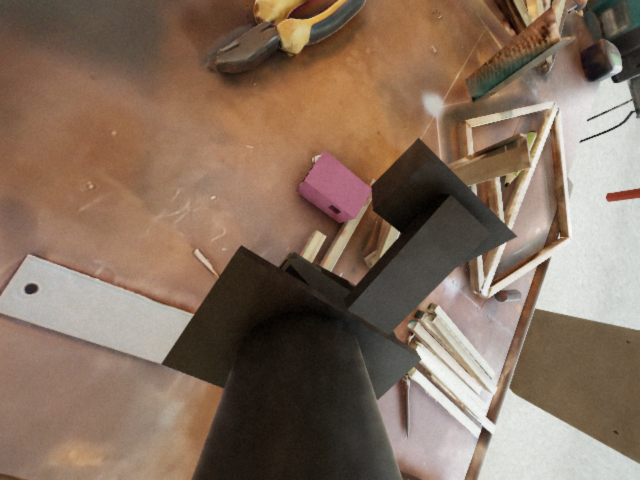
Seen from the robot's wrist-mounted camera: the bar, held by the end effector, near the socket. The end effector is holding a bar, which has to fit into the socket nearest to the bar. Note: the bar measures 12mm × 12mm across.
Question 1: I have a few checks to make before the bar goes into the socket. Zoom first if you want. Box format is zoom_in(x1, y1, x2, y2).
zoom_in(290, 180, 390, 280)
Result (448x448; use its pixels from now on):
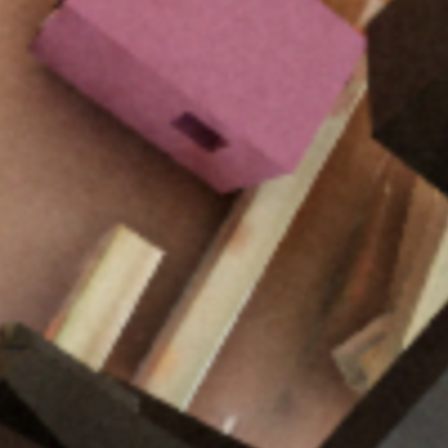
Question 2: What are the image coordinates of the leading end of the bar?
(132, 244)
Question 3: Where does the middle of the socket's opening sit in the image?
(199, 133)
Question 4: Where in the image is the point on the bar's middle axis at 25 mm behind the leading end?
(79, 338)
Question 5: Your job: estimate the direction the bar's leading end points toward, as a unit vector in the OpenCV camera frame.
[0.46, -0.82, 0.33]
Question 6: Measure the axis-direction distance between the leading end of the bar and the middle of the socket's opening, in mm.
30.3 mm
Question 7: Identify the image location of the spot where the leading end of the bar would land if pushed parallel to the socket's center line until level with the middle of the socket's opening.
(198, 135)
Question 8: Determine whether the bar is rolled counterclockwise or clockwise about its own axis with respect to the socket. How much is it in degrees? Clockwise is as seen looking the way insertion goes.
Unclear from this view: somewhere between 11° clockwise and 29° counterclockwise. A closer look or another angle would help.
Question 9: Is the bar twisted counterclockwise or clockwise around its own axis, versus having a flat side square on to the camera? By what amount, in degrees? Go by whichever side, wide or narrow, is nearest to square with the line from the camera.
Hard to tell from this view: somewhere between 24° clockwise and 16° counterclockwise. I'd look again from closer, or from another side.
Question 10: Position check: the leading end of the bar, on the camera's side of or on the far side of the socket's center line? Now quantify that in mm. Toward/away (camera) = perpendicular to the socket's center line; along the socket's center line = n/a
Can't tell exactly from this view: probably between 8.0 mm to the camera's side and 4.0 mm to the far side. I'd look again from closer, or from another side.
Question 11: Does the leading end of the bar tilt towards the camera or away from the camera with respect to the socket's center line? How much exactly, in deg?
Away, 8°
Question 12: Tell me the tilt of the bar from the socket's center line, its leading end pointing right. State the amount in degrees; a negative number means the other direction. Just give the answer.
-2
